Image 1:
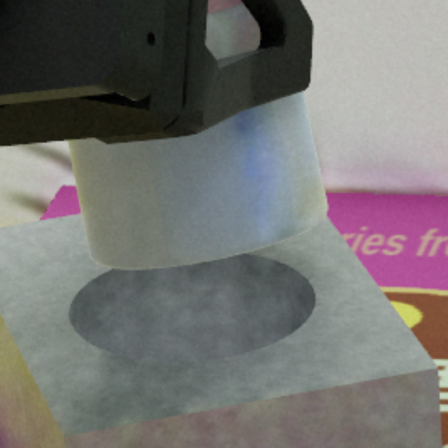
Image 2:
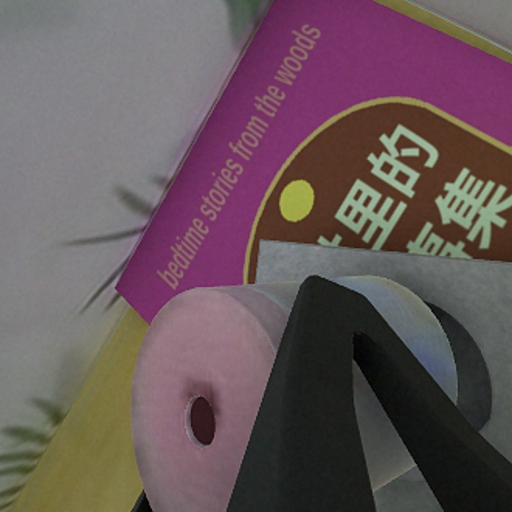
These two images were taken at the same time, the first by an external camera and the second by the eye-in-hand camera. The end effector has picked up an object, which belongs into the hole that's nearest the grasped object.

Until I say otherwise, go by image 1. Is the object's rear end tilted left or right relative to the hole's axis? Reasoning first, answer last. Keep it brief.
Leading end at [209, 237]
20 mm back along its center line: [190, 141]
If it were straight, that would be at [202, 146]
The difference has a component of 12.3 px left
At about 5.06 px/mm, that's 12.3 / 5.06 = 2.4 mm
Its rear end leans asin(2.4 / 20) = 7° that way, so its leading end points right
Answer: Left
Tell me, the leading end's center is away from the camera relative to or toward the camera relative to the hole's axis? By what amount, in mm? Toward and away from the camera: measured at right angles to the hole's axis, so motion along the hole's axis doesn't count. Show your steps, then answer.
Image 1: leading end at [209, 237], hole at [192, 304]
Image 2: leading end at [373, 367], hole at [399, 385]
Let g be the gap along the axis, d the offset away from image 1's camera, and s the offset to the right in image 1
s ≈ 4.5 mm
In image 1 it looks 13.1 mm out along the axis: 0.9 g + 0.45 d = 13.1
In image 2 it looks -7.3 mm across the axis (down is positive): -0.84 d - 0.54 s = -7.3
Solving: g = 11.7 mm, d = 5.8 mm
Answer: Away, 5.8 mm
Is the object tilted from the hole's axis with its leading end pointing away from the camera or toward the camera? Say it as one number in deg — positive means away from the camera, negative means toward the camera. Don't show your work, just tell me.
-14
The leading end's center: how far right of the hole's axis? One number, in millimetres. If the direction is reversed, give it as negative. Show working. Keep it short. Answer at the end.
Leading end at [209, 237], hole at [192, 304]
Gap along the axis ≈ 11.7 mm
Pushed straight in, it lands at [213, 290]
Its miss has a component of 22.3 px right
Scale that way ≈ 5.0 px/mm
Offset = 22.3 / 5.0 = 4.5 mm
Answer: 4.5
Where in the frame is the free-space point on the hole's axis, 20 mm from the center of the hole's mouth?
[185, 214]
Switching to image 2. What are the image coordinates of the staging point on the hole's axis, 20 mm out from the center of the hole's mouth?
[378, 401]
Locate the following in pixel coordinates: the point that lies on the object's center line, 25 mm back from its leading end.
[311, 387]
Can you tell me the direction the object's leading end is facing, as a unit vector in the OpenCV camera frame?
[0.63, 0.09, 0.77]
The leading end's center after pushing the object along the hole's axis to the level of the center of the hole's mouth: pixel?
[385, 361]
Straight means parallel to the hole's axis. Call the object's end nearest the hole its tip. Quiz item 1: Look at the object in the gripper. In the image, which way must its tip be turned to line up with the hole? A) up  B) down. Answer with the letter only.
B
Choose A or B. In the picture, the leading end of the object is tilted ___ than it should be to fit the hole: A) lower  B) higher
B
